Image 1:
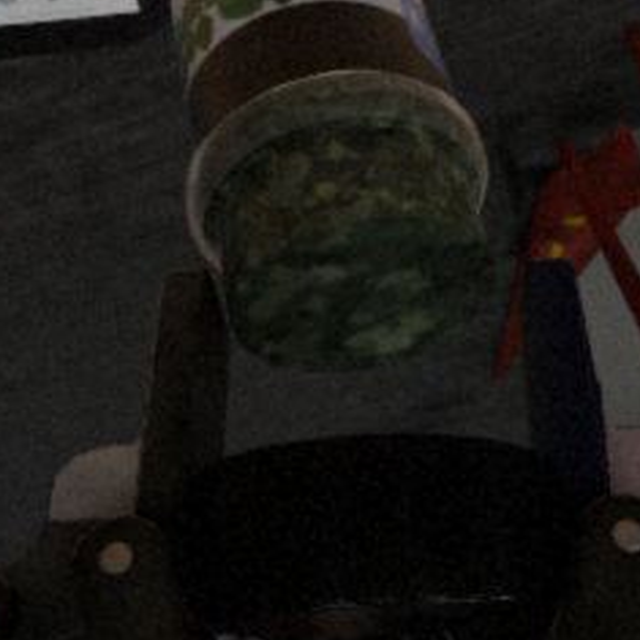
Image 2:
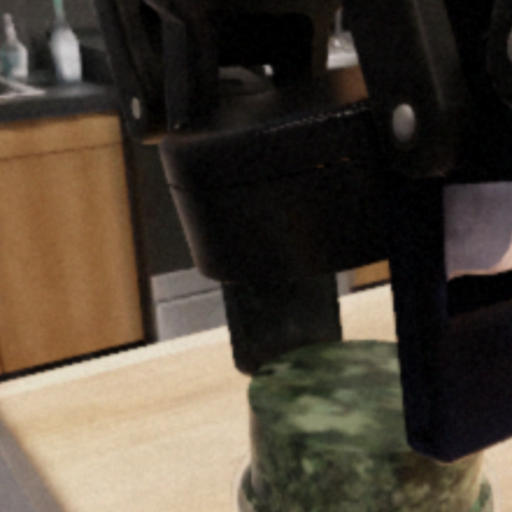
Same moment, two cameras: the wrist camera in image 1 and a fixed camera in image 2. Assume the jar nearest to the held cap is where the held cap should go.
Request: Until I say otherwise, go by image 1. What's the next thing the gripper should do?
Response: Tilt the held cap's tail end 10.0° right and 10.0° closer to the camera, pivoting on its leading end. Move the held cap 4 mm right and 1 mm closer to the camera. Then guide it straight on.
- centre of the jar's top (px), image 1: (364, 302)
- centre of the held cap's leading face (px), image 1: (374, 478)
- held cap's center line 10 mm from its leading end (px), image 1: (376, 550)
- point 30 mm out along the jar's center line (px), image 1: (406, 480)
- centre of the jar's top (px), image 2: (367, 389)
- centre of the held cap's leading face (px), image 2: (348, 222)
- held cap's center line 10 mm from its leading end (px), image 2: (333, 157)
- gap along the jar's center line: 28 mm
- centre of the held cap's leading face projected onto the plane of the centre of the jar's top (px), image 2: (345, 382)
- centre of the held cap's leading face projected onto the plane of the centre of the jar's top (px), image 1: (338, 313)
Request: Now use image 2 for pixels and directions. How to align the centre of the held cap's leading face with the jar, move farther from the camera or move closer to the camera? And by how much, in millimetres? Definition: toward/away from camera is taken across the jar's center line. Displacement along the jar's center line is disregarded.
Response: 2 mm closer
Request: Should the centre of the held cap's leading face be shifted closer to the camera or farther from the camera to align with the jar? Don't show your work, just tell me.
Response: closer
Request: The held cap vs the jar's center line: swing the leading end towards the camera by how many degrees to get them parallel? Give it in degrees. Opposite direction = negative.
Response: -1.5
